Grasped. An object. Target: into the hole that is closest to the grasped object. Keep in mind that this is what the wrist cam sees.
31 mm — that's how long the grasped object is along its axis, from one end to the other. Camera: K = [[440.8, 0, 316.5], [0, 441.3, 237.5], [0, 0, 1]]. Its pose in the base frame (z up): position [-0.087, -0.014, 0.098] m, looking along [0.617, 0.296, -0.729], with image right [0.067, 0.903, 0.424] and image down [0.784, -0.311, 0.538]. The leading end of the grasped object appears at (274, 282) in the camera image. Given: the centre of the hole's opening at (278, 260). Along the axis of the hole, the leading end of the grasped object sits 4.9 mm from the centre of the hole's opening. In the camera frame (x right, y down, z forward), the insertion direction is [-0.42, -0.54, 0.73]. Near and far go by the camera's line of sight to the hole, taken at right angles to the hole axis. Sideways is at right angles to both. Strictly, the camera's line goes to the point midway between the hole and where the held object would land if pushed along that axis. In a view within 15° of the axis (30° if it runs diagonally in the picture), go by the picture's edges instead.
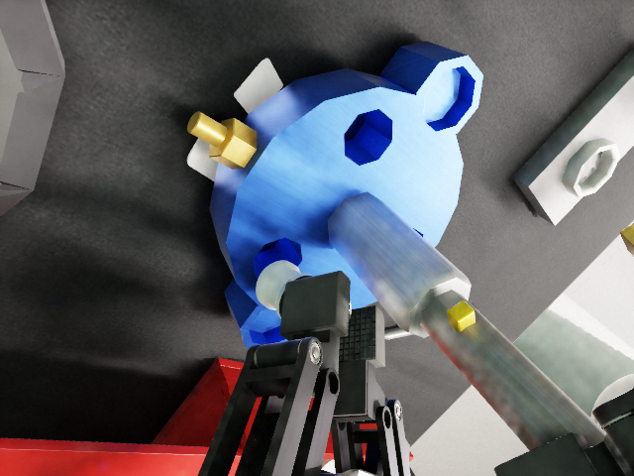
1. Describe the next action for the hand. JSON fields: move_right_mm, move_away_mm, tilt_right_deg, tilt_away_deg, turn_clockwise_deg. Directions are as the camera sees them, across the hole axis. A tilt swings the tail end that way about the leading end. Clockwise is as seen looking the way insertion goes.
{"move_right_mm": 5.0, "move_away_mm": -3.6, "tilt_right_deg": -17, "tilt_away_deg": 4, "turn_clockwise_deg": 0}
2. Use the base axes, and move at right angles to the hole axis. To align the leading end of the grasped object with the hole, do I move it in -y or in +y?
+y
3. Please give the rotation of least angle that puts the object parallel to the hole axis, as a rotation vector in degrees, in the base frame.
[15, 8, 0]
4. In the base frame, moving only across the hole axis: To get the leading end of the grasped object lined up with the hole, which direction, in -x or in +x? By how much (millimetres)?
-x, 4.8 mm
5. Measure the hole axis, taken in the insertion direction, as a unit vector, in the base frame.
[0.00, 0.00, -1.00]
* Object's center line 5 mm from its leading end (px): (282, 287)
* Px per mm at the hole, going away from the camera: 2.0
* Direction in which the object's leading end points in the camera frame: [-0.63, -0.32, 0.70]
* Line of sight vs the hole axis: 43°
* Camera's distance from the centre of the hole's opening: 16.2 cm
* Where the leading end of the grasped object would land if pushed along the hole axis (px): (270, 273)
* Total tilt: 17°
